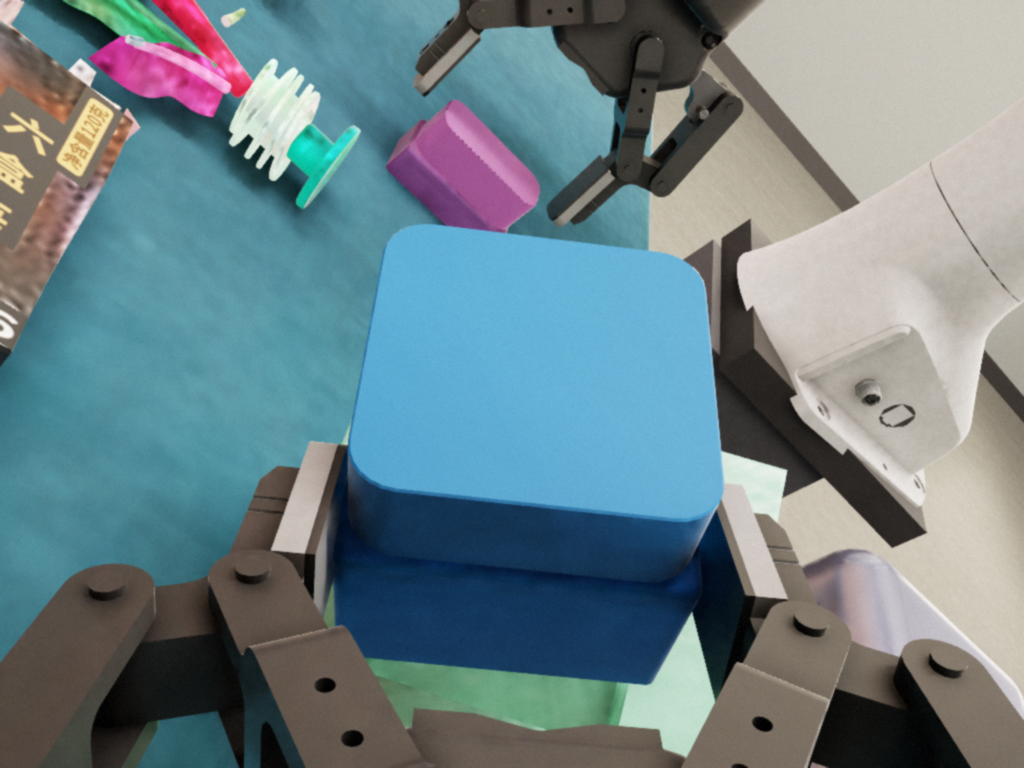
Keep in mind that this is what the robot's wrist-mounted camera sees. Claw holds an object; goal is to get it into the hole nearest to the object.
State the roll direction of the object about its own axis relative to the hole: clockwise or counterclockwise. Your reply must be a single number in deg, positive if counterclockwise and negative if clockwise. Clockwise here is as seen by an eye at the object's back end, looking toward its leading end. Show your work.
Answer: Across its leading end, its midline runs from [357, 515] to [649, 546]
Matched to the hole, that would run from [365, 488] to [647, 575]
So it's rolled about 13° counterclockwise
Final answer: 13
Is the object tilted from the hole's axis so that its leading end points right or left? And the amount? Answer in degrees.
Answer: 3° left
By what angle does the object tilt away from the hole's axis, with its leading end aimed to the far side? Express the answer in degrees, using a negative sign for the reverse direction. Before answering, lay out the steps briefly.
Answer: If it were straight, the object would be seen about 20° from end-on
It's seen about 31° from end-on
Its back end leans 31 - 20 = 11° to the far side, so its leading end points to the near side
Final answer: -11
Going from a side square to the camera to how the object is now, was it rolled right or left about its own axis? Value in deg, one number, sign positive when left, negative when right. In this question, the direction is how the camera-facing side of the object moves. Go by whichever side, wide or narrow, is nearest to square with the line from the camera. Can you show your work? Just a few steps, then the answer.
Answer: Across its leading end, its midline runs from [357, 515] to [649, 546]
Square to the camera, that would run from [361, 499] to [649, 563]
So it's rolled about 7° right
Final answer: -7
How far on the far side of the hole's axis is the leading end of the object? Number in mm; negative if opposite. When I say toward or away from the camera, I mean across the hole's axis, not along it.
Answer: 0.6
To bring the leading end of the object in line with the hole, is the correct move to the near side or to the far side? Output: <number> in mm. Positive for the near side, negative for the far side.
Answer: 0.6
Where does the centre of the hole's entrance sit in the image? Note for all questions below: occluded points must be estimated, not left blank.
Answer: [511, 568]
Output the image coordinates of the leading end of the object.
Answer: [504, 531]
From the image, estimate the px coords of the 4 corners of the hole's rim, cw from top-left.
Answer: [424, 410], [677, 484], [612, 750], [329, 660]
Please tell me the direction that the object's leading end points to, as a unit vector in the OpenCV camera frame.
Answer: [-0.12, 0.62, 0.77]
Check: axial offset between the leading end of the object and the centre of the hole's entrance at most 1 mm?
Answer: no
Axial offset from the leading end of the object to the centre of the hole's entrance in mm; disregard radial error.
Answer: 23.1 mm
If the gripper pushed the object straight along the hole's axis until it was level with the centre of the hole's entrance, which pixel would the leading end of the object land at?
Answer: [500, 563]
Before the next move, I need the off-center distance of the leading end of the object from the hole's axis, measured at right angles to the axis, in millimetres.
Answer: 2.9
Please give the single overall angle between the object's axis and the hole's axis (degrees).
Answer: 12
